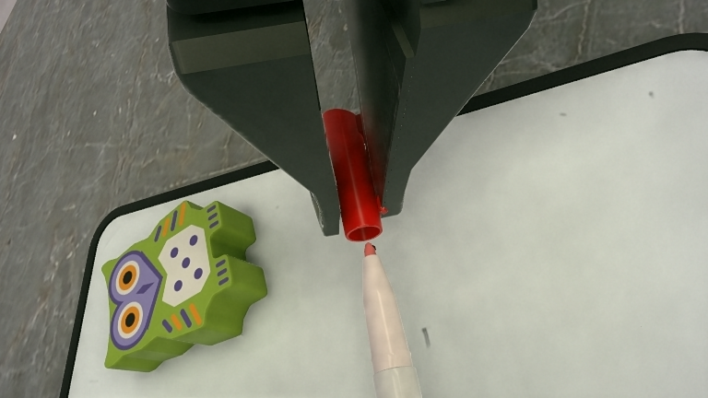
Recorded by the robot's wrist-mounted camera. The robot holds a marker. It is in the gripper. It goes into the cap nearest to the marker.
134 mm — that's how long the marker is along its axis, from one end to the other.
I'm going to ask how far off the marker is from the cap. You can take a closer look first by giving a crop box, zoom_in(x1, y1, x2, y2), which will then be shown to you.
zoom_in(280, 190, 450, 360)
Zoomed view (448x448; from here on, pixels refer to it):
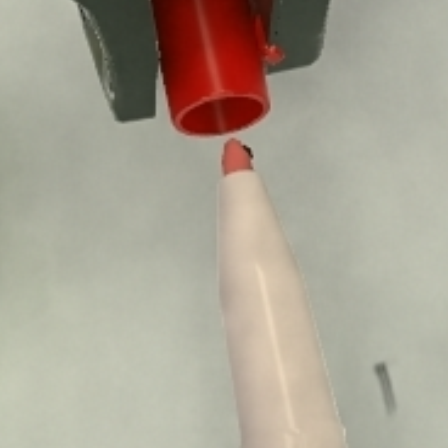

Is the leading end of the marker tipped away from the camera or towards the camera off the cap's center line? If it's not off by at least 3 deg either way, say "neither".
neither

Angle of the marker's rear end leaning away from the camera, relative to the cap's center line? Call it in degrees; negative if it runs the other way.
-1

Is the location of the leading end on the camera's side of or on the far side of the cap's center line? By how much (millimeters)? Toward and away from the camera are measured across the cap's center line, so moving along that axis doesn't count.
6.7 mm to the camera's side

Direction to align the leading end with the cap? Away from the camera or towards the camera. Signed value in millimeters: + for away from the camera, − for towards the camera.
6.7
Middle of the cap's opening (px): (222, 115)
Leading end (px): (232, 139)
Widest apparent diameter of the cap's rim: 85 px
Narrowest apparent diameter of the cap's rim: 34 px
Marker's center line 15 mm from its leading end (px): (262, 284)
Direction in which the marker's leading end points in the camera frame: [-0.17, -0.86, 0.49]
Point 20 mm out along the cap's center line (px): (260, 299)
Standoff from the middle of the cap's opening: 5.7 mm
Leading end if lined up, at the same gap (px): (232, 165)
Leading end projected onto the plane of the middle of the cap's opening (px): (221, 87)
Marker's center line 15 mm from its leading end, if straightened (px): (263, 285)
